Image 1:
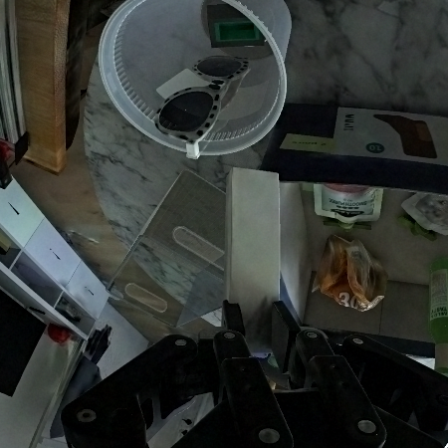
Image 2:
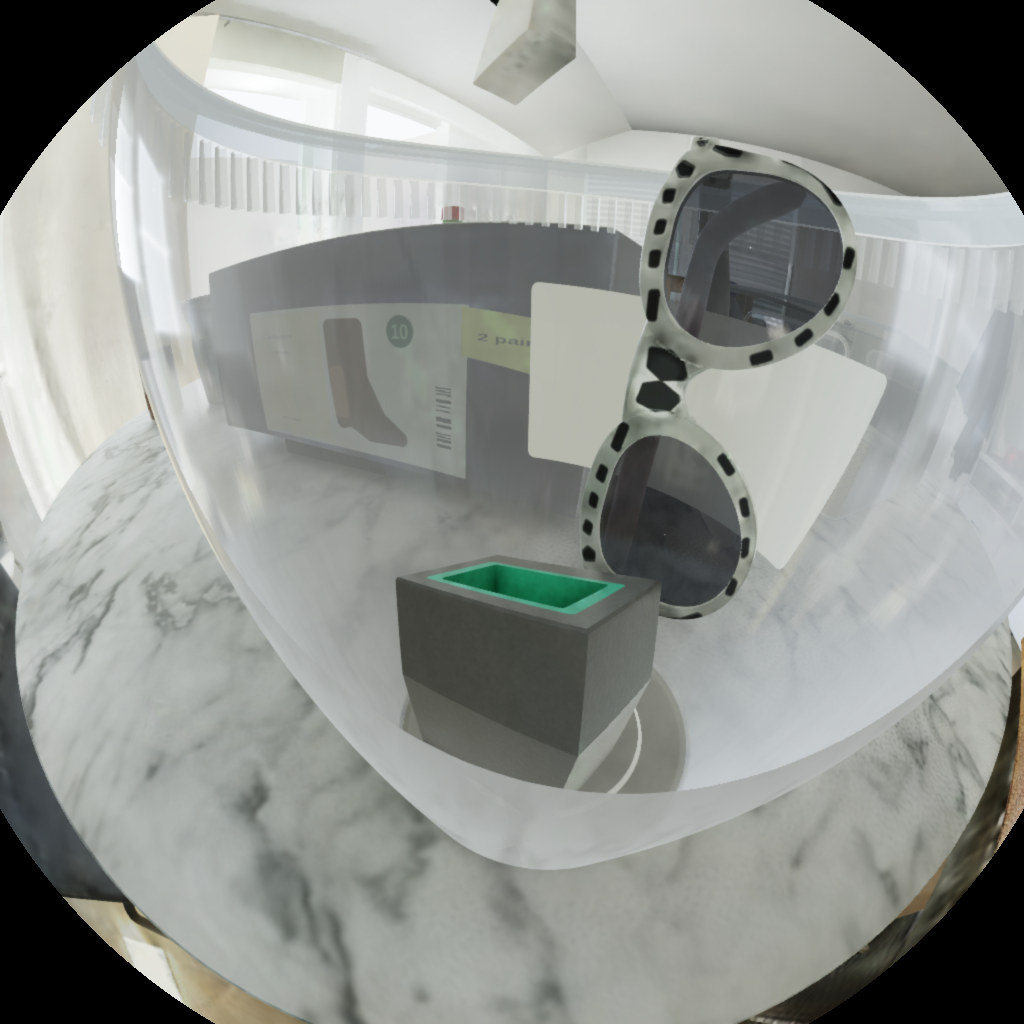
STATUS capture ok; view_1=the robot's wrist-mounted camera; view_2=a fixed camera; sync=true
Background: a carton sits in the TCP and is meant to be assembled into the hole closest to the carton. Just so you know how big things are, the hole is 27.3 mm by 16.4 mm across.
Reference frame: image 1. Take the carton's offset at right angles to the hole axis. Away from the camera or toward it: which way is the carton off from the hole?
toward
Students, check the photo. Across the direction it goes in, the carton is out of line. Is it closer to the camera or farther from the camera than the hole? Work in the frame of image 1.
Closer
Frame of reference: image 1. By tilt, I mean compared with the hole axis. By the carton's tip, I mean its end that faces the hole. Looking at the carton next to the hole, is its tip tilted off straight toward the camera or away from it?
Its tip is tilted off toward the camera.
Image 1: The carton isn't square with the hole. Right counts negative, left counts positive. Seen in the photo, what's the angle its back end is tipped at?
3°
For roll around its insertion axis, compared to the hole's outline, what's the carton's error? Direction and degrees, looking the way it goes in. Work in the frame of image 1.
Clockwise 16°
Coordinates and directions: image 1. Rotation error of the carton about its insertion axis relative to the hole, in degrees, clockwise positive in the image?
+16
